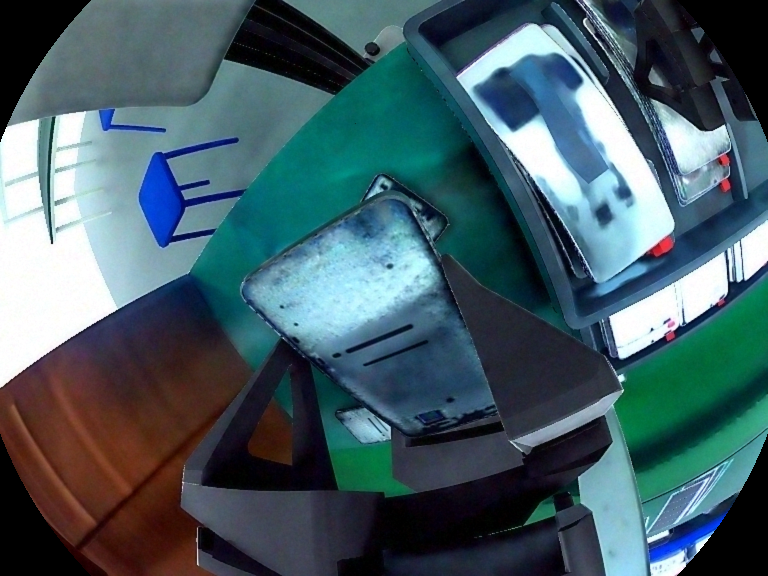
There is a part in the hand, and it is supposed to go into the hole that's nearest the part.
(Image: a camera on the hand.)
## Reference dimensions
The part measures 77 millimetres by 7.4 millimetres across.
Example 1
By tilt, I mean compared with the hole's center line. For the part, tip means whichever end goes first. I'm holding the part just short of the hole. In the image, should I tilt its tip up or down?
Up
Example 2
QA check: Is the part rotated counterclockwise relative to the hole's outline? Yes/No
Yes
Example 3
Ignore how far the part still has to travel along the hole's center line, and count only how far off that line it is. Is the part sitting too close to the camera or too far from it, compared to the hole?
Too close
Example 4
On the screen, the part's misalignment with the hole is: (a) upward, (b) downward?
(a) upward
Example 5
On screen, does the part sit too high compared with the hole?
Yes
